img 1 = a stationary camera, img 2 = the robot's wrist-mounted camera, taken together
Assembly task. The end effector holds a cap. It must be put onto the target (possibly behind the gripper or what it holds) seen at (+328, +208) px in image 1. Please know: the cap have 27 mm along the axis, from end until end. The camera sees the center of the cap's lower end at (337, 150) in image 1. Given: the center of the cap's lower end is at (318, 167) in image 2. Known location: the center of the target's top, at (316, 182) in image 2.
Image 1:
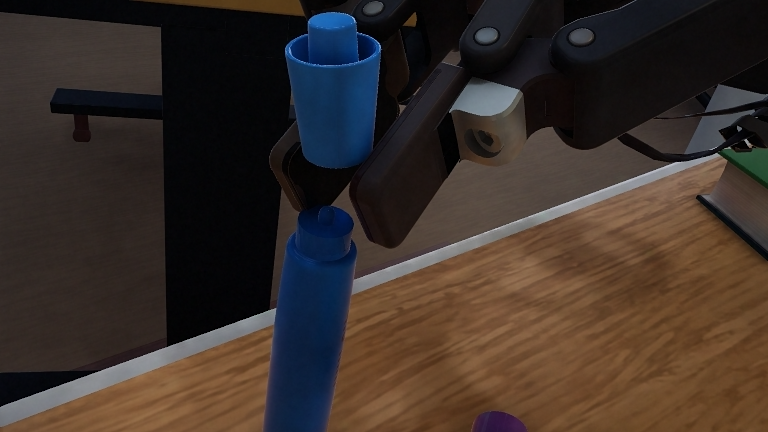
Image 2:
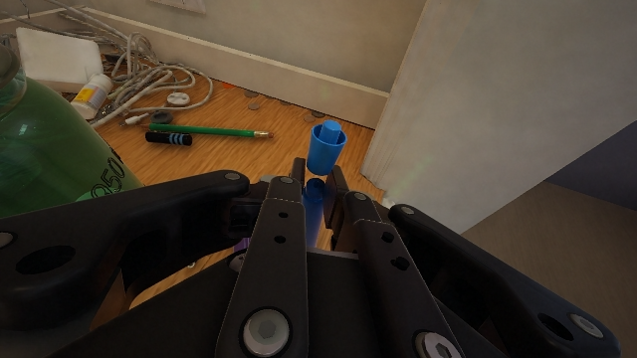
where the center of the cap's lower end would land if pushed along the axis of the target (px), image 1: (329, 207)
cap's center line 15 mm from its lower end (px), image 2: (325, 145)

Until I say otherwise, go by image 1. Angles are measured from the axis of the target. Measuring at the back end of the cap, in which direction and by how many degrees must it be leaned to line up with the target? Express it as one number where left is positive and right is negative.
-10°

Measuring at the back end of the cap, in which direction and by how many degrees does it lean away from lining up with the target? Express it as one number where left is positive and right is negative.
+10°
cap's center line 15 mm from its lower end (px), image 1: (334, 82)
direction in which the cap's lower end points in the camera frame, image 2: [-0.23, 0.68, 0.69]
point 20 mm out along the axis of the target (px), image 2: (320, 159)
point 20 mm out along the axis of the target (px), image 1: (340, 126)
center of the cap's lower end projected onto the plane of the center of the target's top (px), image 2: (316, 182)
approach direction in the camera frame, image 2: [-0.10, 0.62, 0.78]
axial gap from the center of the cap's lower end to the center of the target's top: 14.3 mm

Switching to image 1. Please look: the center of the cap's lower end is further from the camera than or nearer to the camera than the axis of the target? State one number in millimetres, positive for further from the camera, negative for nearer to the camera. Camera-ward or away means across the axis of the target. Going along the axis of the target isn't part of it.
0.3

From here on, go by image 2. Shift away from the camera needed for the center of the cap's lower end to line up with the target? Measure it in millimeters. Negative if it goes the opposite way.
0.4

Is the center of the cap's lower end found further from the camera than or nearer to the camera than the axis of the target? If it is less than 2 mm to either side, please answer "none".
none
